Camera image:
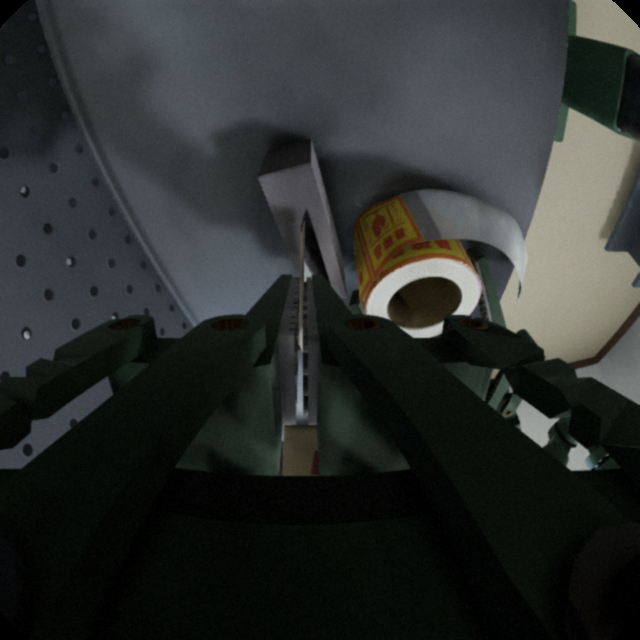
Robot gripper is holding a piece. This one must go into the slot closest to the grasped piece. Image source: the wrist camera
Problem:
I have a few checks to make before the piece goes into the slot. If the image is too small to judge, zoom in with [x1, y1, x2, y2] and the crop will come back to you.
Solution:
[240, 180, 400, 340]
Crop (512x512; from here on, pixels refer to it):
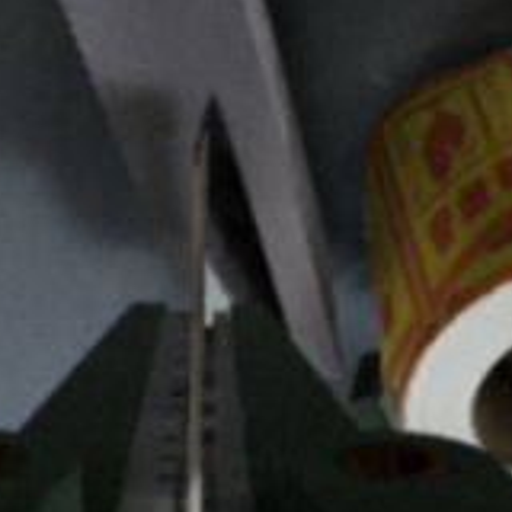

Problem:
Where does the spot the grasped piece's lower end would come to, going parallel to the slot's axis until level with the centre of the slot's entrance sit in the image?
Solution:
(228, 244)

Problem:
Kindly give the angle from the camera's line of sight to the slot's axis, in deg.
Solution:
39

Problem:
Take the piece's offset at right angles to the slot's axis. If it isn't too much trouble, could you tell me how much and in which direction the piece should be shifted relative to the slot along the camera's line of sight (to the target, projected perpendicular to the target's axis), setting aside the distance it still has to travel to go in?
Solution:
1.6 mm toward the camera

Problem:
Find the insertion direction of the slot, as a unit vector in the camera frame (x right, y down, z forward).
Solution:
[-0.02, -0.78, 0.63]

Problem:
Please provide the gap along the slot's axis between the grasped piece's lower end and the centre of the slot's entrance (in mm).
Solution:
2.9

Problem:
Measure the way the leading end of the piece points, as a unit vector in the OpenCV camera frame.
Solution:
[-0.03, -0.84, 0.54]

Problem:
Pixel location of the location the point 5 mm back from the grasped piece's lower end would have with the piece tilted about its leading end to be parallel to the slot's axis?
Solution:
(228, 277)

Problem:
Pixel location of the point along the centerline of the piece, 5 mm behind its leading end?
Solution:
(228, 279)

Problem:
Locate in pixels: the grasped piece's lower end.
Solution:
(228, 256)

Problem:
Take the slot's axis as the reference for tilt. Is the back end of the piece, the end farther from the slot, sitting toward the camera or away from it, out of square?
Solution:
Away from it

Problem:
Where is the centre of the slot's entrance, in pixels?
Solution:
(230, 236)
